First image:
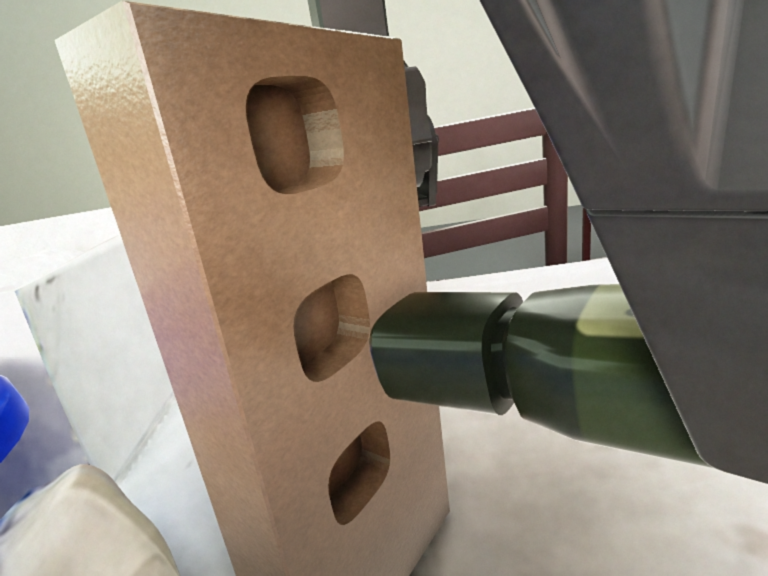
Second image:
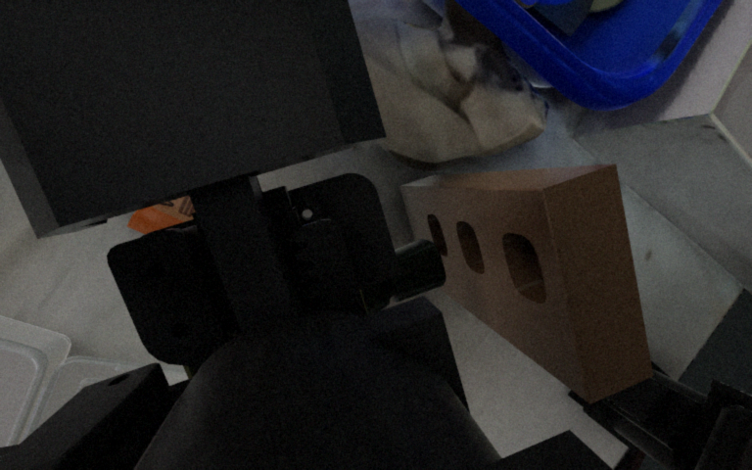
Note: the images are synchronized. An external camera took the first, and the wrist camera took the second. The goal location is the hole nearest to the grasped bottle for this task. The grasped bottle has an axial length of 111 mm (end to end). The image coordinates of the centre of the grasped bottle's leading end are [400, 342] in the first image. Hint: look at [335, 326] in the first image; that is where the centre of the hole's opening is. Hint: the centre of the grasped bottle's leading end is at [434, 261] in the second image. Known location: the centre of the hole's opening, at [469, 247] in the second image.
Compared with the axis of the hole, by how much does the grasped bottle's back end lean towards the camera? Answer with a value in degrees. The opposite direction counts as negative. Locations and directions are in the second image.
+7
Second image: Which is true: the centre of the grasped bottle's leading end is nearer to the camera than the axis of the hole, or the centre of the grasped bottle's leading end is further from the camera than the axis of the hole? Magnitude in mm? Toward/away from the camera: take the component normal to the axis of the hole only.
Further, 1.7 mm
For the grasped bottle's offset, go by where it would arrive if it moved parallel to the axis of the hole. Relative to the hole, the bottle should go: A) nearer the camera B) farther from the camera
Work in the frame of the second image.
A
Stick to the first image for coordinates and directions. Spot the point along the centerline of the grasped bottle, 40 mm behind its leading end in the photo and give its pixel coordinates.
[599, 358]
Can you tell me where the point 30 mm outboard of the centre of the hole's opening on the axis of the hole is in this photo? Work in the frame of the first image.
[448, 348]
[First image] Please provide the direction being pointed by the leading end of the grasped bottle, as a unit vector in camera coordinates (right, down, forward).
[-0.78, 0.01, 0.63]
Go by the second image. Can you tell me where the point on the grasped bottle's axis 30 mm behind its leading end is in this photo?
[376, 283]
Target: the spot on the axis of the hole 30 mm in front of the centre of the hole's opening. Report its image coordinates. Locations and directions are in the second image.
[411, 268]
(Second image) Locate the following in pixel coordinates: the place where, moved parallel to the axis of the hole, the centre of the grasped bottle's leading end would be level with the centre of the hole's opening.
[468, 248]
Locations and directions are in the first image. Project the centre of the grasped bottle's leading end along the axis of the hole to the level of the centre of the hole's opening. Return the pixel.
[339, 330]
